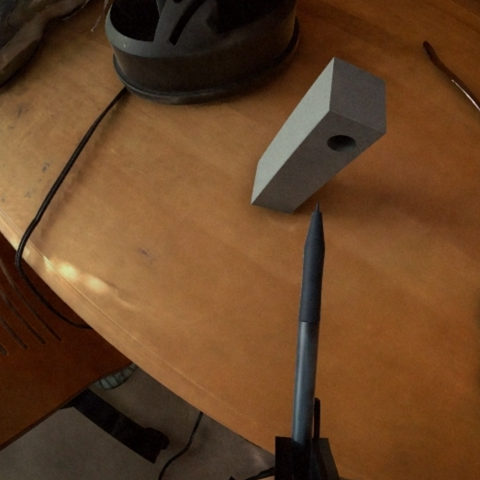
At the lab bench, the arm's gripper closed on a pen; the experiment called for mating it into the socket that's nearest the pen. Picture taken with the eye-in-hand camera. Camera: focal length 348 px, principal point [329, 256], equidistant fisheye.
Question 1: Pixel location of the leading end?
[318, 201]
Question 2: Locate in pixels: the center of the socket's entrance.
[341, 143]
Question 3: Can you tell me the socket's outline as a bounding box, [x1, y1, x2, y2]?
[327, 135, 356, 151]
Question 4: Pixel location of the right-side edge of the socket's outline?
[356, 145]
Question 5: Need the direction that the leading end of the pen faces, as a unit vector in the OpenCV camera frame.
[0.07, -0.99, 0.09]
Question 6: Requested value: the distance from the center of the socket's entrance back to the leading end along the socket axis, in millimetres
25.8
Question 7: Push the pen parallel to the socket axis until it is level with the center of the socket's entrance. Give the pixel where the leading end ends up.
[323, 150]
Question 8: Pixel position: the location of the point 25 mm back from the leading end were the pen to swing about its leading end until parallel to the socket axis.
[313, 258]
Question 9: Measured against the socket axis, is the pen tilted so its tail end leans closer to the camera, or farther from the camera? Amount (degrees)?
11° farther
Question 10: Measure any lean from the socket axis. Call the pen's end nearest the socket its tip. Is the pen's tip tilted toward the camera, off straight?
Yes.
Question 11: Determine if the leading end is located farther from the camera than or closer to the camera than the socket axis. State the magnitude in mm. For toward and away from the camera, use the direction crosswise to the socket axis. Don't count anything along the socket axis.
6.8 mm farther
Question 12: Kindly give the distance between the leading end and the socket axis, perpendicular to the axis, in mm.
10.5
